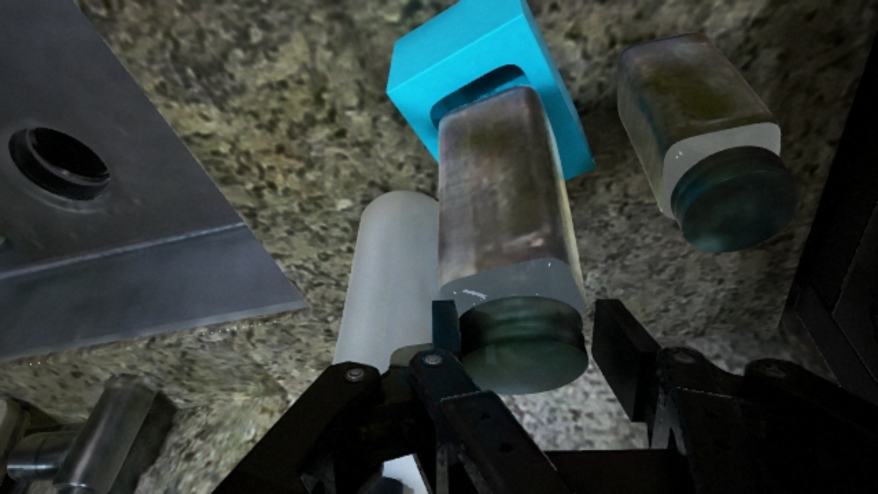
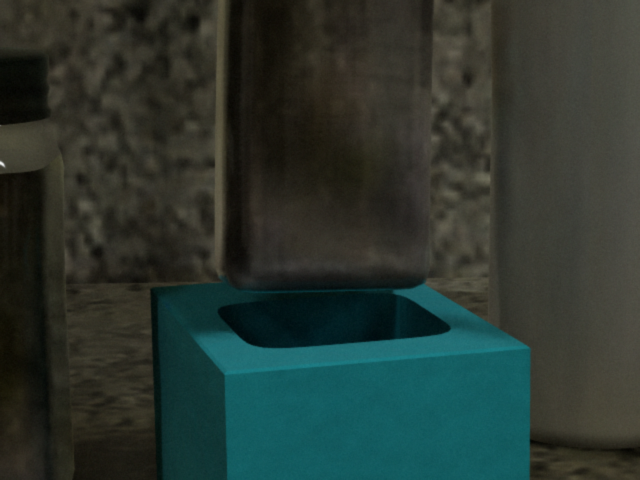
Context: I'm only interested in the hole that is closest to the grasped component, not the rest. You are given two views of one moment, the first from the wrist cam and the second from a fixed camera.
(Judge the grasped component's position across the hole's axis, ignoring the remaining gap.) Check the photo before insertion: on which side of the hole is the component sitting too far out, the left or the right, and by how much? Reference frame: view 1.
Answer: The right, 2.6 mm

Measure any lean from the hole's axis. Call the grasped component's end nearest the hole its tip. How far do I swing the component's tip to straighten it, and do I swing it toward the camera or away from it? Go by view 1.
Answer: 7.4°, away from the camera

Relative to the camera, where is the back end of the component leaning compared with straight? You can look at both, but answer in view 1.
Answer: Away from the camera

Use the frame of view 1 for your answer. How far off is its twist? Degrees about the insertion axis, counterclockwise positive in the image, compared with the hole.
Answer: -6.4

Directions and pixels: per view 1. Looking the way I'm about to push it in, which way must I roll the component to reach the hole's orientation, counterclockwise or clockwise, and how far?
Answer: Counterclockwise, 6.4°.

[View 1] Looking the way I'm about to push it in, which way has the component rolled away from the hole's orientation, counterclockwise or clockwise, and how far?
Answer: Clockwise, 6.4°.

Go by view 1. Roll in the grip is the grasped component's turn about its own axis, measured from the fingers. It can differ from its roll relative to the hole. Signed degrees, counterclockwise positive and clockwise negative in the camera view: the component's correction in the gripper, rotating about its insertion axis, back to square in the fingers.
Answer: -25.5°

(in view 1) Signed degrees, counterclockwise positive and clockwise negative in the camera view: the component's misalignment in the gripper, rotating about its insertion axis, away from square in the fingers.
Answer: 25.5°
